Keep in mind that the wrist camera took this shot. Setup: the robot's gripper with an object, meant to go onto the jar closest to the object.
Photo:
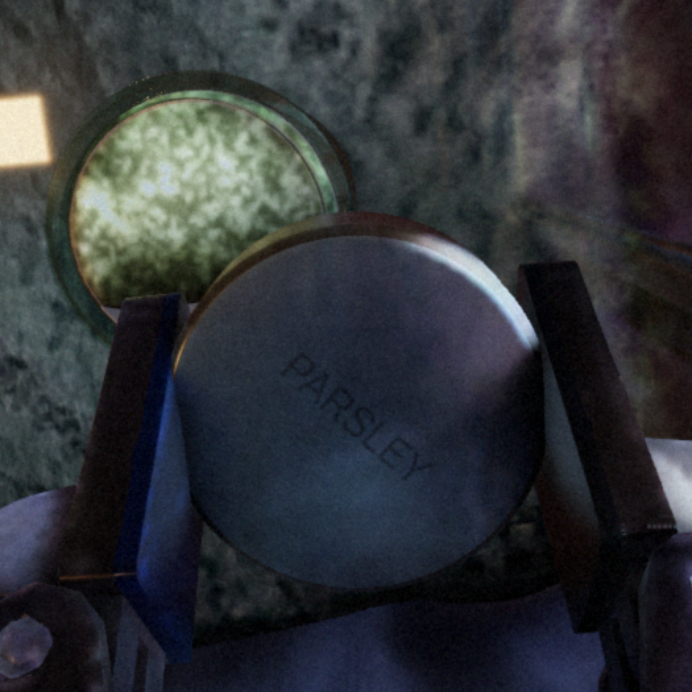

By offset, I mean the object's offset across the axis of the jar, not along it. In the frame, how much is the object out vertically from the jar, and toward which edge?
18.5 mm, toward the bottom edge

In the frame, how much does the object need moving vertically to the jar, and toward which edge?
18.5 mm, toward the top edge

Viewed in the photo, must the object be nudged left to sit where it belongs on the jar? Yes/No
Yes

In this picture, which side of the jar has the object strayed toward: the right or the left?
It has strayed toward the right.

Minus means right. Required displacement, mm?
21.7 mm
